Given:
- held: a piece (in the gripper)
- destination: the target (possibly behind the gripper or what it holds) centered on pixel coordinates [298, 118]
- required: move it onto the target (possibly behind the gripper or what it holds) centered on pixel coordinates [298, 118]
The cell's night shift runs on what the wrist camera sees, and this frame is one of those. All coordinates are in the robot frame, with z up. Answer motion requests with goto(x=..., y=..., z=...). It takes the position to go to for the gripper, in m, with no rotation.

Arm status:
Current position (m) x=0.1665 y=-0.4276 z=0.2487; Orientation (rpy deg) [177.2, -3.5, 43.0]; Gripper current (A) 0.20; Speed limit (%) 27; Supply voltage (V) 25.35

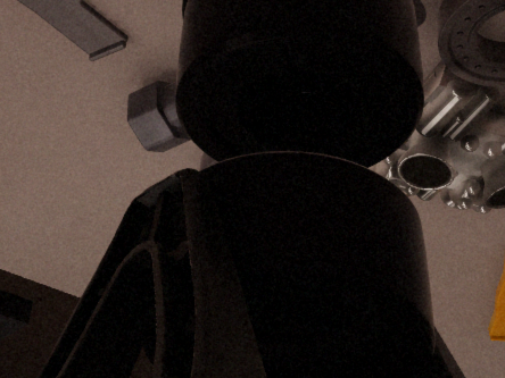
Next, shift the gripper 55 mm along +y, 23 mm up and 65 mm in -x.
goto(x=0.1015, y=-0.3726, z=0.2717)
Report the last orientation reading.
[177.2, -3.5, 43.0]
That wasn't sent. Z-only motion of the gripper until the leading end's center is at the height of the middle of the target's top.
goto(x=0.1665, y=-0.4276, z=0.2284)
